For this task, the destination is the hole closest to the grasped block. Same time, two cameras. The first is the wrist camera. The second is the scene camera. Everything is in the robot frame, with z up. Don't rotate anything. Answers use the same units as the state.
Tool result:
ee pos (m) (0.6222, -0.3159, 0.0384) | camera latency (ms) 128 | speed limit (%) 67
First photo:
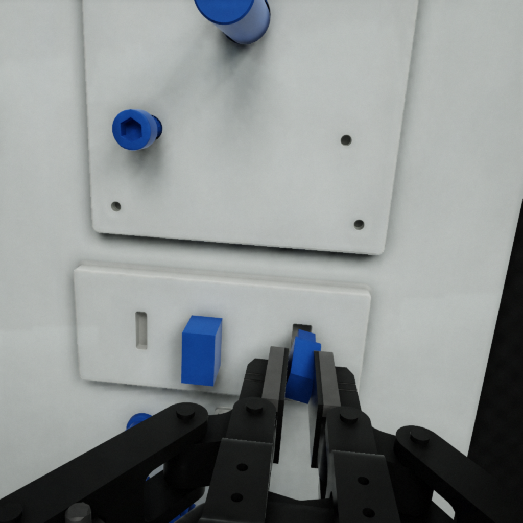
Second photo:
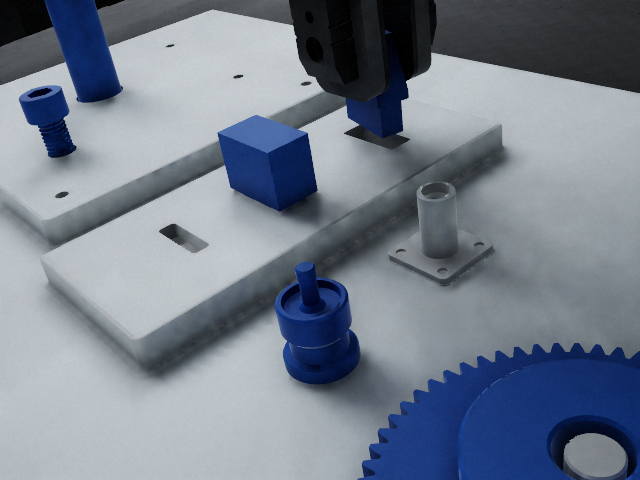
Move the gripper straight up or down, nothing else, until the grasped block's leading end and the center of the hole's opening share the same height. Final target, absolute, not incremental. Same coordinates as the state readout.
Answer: (0.6222, -0.3159, 0.0347)
